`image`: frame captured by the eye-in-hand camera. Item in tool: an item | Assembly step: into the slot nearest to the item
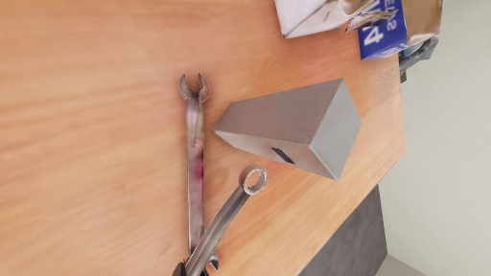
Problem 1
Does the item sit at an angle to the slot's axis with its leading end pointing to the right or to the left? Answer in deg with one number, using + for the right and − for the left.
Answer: 1
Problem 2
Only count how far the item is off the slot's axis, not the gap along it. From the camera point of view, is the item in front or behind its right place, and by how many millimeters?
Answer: In front, 7 mm
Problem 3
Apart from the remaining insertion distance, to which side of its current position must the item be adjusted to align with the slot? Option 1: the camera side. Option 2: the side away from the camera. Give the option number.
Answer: 2
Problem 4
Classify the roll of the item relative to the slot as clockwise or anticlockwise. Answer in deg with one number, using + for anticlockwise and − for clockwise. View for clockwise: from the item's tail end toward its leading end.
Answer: -2
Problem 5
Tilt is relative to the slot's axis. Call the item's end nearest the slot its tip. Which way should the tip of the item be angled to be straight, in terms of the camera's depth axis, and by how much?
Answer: Away from the camera, 6°
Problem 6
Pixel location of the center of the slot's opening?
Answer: (283,156)
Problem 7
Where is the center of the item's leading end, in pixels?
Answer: (261,166)
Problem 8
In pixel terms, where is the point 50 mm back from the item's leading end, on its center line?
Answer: (202,267)
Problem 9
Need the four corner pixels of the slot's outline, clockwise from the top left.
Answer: (269,146), (280,149), (296,165), (285,161)
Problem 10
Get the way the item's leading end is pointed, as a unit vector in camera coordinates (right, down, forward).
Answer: [0.52, -0.84, 0.13]
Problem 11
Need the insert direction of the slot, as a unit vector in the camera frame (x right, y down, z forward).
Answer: [0.52, -0.82, 0.24]
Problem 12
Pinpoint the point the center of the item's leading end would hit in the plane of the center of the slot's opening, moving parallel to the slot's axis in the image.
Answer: (272,146)
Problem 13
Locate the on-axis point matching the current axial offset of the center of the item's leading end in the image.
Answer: (273,175)
